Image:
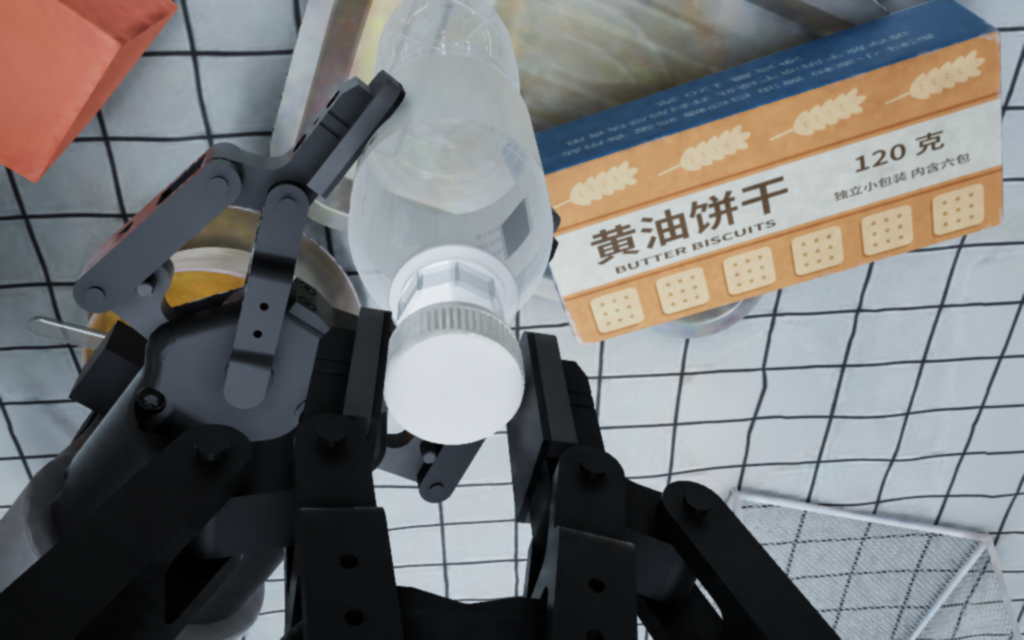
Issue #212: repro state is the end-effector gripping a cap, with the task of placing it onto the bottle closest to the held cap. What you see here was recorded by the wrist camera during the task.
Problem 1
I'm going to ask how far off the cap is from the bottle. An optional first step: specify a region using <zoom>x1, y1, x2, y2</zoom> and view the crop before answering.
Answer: <zoom>330, 210, 560, 440</zoom>
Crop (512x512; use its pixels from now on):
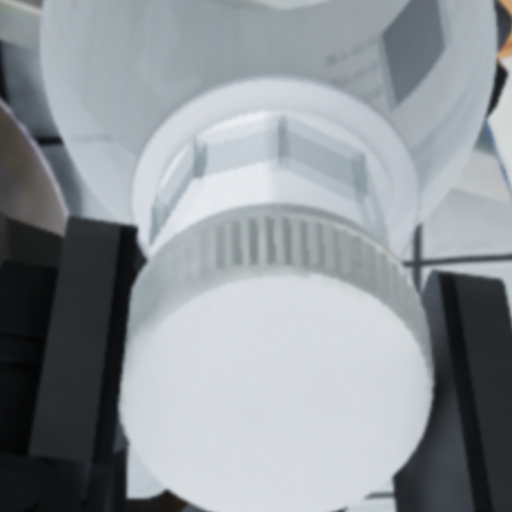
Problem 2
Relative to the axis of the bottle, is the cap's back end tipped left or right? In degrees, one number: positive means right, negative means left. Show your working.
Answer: Leading end at [273, 332]
10 mm back along its center line: [276, 390]
If it were straight, that would be at [275, 396]
The difference has a component of 1.3 px right
At about 10.8 px/mm, that's 1.3 / 10.8 = 0.1 mm
Its back end leans asin(0.1 / 10) = 1° that way, so its leading end points left
So: 1
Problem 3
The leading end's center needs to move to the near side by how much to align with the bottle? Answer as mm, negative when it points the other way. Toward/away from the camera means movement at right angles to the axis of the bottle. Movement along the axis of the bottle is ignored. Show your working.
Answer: Leading end at [273, 332], bottle at [270, 261]
Gap along the axis ≈ 9.9 mm
Pushed straight on, it lands at [272, 273]
Its miss has a component of 12.3 px to the far side
Scale that way ≈ 8.14 px/mm
Offset = 12.3 / 8.14 = 1.5 mm
So: 1.5
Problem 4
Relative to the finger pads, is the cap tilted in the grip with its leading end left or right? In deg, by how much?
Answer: 0°
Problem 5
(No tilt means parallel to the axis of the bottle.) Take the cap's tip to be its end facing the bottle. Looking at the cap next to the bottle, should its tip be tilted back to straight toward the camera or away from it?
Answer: Its tip should be tilted back toward the camera.
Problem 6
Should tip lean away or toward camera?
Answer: toward
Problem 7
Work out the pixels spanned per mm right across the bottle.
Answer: 9.9
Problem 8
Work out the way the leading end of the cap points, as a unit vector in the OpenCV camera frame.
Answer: [-0.09, -0.51, 0.86]
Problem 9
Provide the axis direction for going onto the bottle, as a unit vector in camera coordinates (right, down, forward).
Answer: [-0.07, -0.56, 0.83]
